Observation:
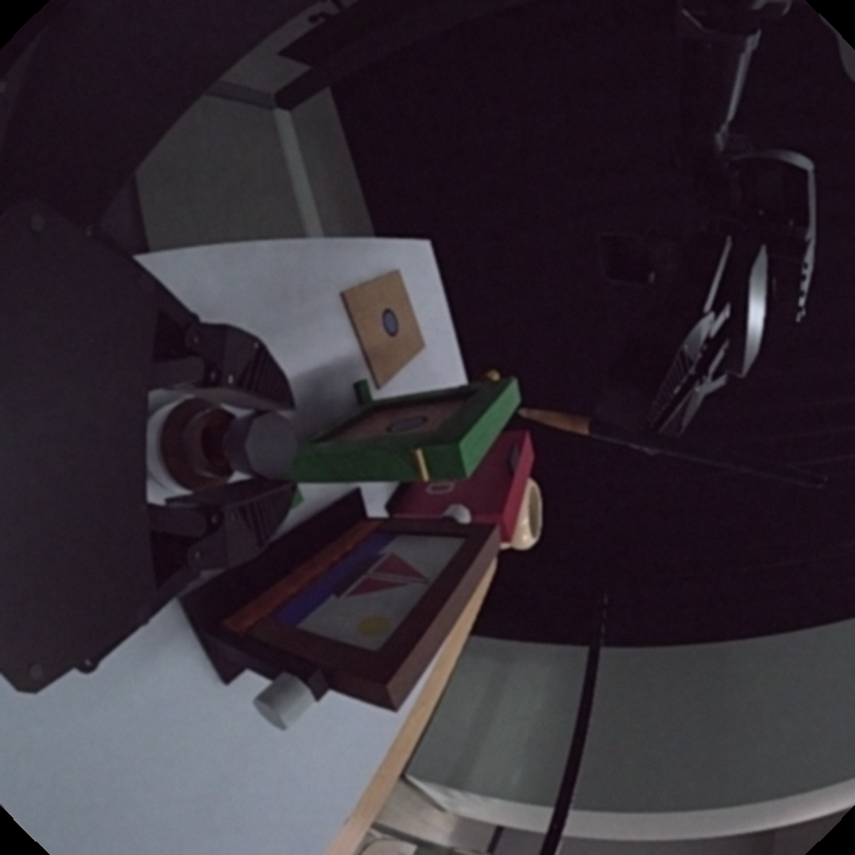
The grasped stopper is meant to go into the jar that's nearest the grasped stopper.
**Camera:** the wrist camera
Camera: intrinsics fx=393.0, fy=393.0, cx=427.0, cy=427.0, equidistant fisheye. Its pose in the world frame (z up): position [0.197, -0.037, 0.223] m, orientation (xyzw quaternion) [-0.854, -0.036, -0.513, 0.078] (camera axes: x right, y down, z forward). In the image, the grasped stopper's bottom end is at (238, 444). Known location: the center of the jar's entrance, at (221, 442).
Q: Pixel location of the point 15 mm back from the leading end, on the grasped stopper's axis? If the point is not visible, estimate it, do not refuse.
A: (255, 444)
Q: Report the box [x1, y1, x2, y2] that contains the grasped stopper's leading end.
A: [221, 424, 253, 464]
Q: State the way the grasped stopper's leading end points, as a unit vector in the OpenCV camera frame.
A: [-0.88, 0.03, 0.47]
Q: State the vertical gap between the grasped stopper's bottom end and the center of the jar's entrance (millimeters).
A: 2.6
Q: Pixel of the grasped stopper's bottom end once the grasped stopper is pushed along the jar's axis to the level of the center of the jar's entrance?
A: (235, 445)
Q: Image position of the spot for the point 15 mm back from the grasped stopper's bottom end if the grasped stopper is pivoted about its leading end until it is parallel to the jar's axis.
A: (255, 442)
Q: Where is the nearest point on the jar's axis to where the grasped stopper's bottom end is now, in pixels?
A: (224, 441)
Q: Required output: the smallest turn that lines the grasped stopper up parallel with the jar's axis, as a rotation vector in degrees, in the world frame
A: [-4, 0, 0]
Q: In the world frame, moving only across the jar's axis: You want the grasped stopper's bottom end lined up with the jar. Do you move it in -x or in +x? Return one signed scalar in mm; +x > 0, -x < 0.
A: -8.7
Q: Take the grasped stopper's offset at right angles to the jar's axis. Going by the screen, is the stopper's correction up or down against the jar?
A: The correction is up on the screen.
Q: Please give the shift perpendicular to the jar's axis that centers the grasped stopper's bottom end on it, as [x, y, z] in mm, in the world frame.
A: [-8.7, 0.4, 0.0]
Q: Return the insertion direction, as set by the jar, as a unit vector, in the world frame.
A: [0.00, 0.00, -1.00]
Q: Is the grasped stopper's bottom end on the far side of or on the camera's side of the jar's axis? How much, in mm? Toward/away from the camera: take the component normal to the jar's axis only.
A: 8.4 mm to the far side
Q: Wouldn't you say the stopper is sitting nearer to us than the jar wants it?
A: No
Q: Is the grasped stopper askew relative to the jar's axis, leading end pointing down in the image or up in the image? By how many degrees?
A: 4.0 deg up
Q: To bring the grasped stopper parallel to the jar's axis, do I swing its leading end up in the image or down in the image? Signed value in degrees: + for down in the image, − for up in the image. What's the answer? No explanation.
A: 4.0
